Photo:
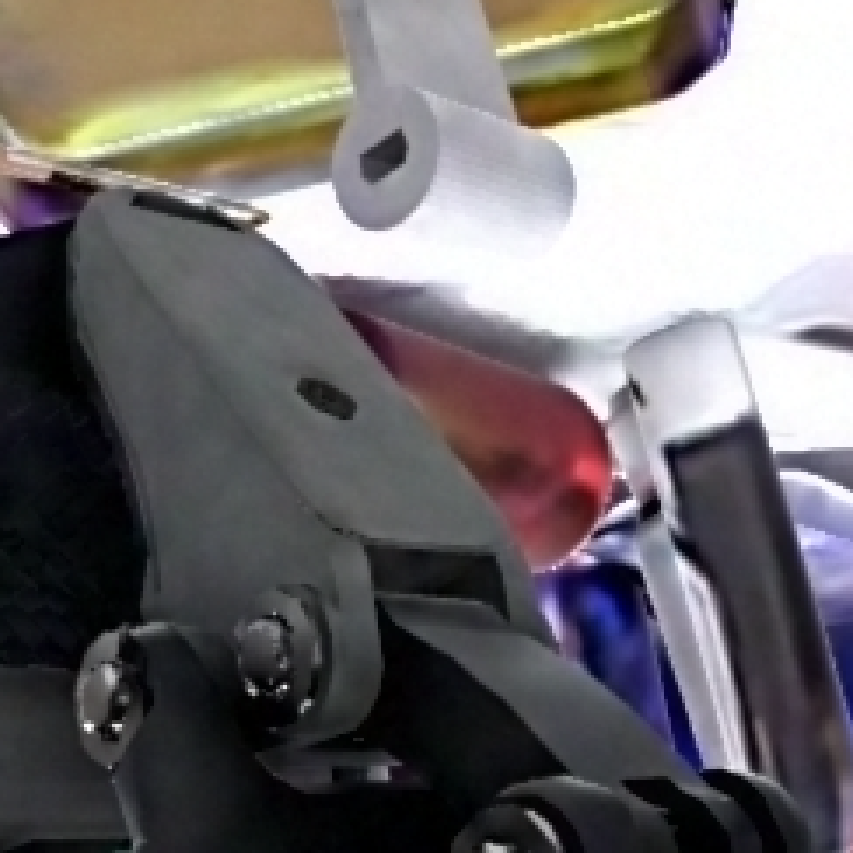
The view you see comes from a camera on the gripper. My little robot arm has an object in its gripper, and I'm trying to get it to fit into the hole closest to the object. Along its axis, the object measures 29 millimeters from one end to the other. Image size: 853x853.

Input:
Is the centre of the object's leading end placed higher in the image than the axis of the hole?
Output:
no
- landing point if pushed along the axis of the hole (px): (401, 254)
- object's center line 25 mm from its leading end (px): (35, 167)
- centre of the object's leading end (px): (267, 222)
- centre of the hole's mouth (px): (383, 158)
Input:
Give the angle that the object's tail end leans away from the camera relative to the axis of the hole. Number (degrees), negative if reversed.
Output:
6
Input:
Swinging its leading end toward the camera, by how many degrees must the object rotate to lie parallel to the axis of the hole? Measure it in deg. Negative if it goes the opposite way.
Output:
-6
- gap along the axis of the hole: 19 mm
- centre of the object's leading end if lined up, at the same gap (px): (252, 118)
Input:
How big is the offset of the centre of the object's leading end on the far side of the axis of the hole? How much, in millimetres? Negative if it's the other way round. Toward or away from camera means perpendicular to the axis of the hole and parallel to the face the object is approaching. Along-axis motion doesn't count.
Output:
-6
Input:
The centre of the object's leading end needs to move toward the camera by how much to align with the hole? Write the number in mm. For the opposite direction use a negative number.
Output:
-6
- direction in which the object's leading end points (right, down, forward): [0.77, 0.21, 0.61]
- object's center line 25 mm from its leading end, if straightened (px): (49, 168)
